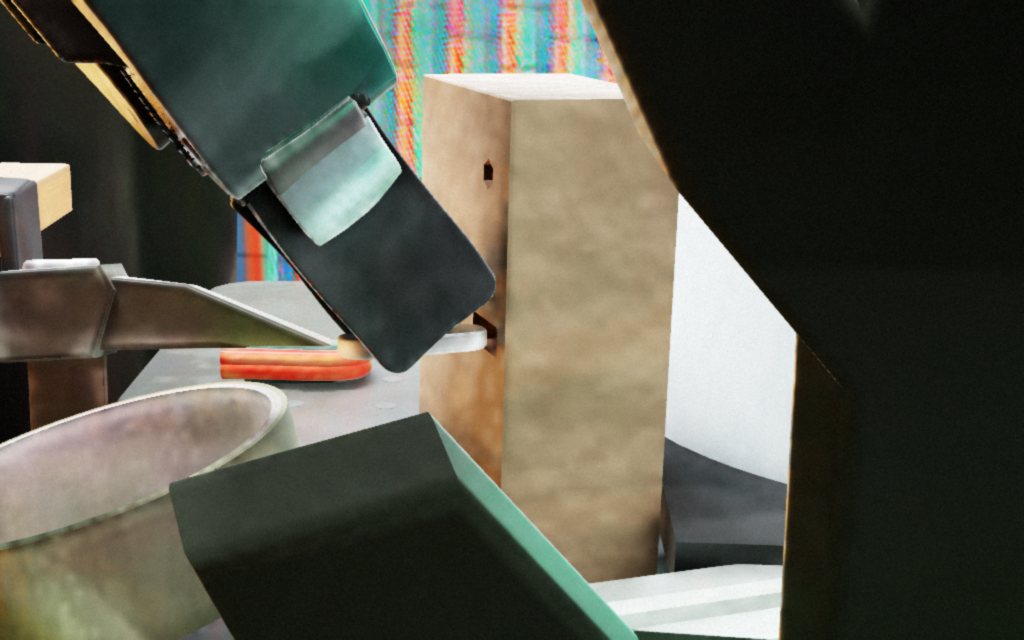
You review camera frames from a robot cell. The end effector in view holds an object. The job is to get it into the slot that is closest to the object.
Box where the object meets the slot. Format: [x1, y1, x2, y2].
[300, 230, 620, 550]
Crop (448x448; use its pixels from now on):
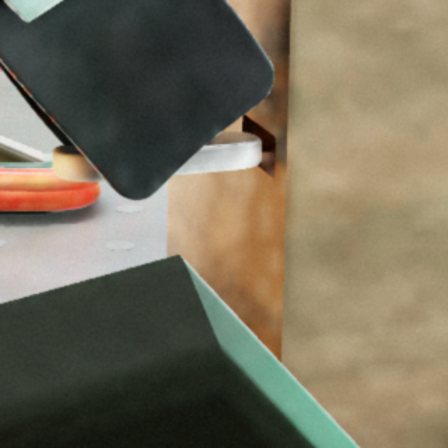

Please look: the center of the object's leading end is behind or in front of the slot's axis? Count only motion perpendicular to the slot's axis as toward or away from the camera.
in front

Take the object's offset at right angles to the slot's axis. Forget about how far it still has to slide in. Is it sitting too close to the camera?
Yes

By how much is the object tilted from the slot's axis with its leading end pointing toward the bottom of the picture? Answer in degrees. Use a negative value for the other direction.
-1

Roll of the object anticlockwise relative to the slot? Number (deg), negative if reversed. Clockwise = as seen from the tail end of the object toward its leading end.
7

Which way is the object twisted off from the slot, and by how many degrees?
Counterclockwise, 7°

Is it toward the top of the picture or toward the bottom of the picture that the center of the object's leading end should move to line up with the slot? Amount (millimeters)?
0.3 mm up
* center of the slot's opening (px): [258, 145]
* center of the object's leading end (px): [257, 147]
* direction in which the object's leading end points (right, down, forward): [0.94, -0.08, 0.34]
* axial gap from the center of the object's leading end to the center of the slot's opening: 2.0 mm
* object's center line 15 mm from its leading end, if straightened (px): [132, 156]
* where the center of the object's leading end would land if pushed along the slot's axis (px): [272, 146]
